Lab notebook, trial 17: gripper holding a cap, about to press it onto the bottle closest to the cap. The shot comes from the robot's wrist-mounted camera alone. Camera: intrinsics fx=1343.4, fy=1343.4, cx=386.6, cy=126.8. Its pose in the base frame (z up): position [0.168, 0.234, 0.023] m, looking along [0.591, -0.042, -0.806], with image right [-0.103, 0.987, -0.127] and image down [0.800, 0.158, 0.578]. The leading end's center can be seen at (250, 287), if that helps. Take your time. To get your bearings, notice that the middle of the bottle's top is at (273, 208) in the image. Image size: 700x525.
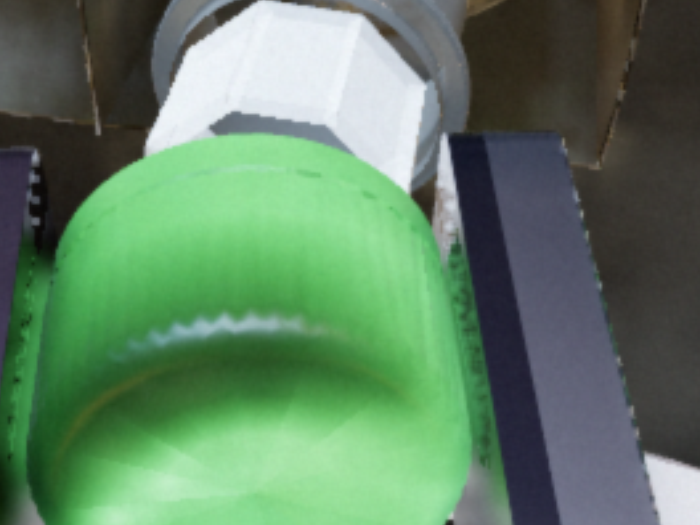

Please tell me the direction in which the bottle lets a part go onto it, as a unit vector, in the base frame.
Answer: [0.00, 0.00, -1.00]

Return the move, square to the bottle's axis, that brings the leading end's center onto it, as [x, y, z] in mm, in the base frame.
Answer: [1.6, -0.4, 0.0]

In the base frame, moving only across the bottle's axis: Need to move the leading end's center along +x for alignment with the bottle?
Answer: yes

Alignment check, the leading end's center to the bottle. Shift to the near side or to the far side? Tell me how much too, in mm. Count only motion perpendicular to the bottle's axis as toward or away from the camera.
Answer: 1.6 mm to the far side

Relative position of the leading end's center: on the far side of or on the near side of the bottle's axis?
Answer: near side

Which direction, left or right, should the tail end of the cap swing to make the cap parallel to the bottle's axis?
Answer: left

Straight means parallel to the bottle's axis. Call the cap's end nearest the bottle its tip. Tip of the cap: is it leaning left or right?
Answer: Left.
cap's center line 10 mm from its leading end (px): (251, 399)
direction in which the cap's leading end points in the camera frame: [-0.09, -0.58, 0.81]
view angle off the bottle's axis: 40.9°
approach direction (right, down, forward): [0.13, -0.58, 0.81]

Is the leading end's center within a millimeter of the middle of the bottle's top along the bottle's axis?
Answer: no
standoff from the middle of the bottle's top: 10.2 mm
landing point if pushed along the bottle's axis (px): (279, 192)
